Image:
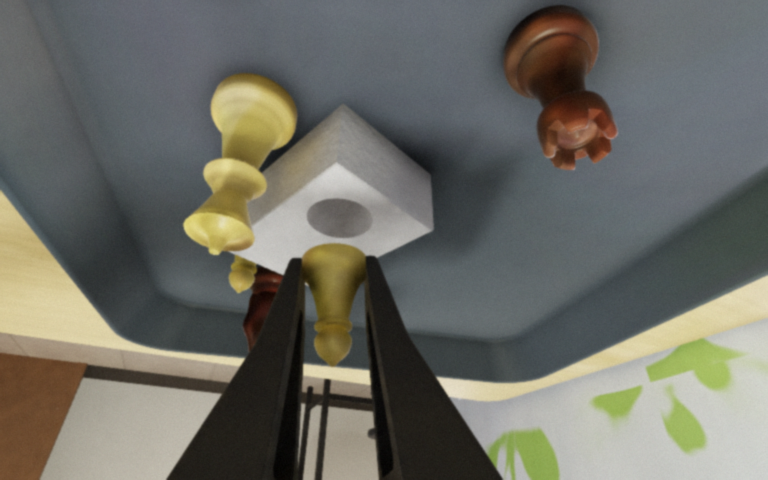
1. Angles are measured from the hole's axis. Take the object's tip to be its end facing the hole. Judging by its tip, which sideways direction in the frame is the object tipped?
Left

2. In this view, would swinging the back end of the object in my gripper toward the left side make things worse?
No
